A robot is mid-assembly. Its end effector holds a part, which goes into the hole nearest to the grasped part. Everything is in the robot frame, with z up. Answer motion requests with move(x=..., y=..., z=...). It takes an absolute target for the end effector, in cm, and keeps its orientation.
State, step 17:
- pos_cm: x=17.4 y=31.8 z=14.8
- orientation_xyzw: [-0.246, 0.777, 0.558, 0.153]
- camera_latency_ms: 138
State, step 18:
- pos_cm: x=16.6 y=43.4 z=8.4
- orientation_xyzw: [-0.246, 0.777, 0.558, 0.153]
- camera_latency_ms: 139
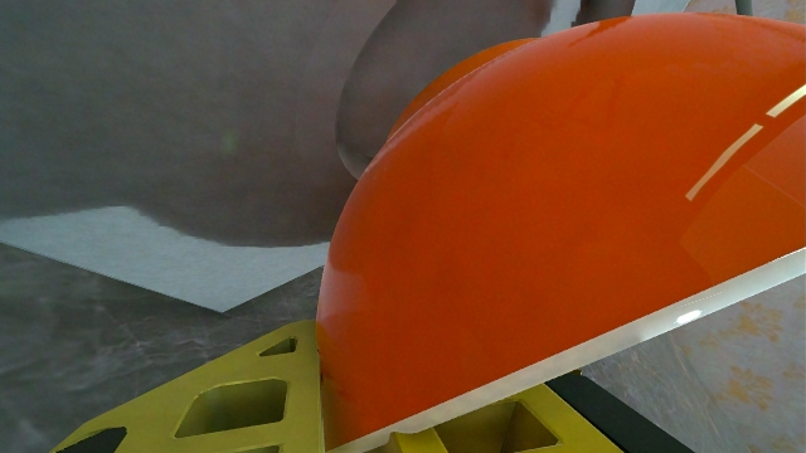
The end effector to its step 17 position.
move(x=17.4, y=31.8, z=14.8)
